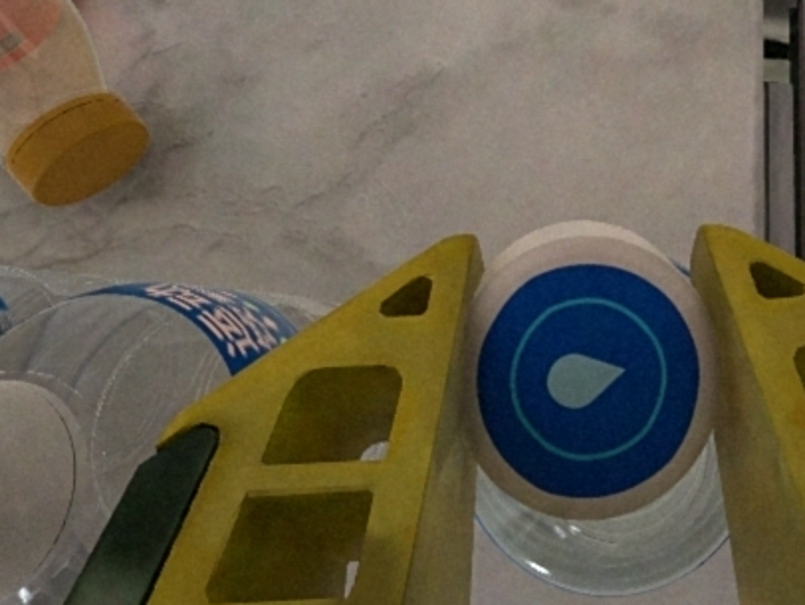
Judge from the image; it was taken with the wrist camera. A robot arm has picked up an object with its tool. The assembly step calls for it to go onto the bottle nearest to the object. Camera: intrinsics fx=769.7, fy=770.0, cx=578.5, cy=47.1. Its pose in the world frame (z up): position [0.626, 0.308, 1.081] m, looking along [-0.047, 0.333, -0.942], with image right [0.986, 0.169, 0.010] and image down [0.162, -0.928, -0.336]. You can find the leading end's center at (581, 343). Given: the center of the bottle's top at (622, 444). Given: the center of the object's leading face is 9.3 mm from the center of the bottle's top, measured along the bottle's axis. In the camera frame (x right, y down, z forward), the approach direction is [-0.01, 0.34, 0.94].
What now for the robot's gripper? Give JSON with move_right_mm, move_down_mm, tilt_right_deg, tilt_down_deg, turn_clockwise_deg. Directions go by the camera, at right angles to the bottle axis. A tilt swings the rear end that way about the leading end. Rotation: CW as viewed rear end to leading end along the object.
{"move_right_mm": 5.6, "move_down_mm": 13.0, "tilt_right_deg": -2, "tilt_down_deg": -12, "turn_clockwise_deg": 0}

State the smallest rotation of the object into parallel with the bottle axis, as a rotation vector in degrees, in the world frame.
[-12, -4, 0]

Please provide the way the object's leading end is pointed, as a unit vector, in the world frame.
[-0.07, 0.20, -0.98]

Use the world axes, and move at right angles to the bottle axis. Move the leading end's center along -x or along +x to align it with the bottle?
+x

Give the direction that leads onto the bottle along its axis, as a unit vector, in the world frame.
[0.00, 0.00, -1.00]

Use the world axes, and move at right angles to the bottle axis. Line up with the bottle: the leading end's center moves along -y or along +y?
-y

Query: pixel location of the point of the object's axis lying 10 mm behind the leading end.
(585, 364)

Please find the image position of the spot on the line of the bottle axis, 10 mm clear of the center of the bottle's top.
(627, 457)

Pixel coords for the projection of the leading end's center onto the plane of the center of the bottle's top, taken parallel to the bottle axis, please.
(580, 341)

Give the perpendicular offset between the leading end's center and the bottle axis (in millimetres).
14
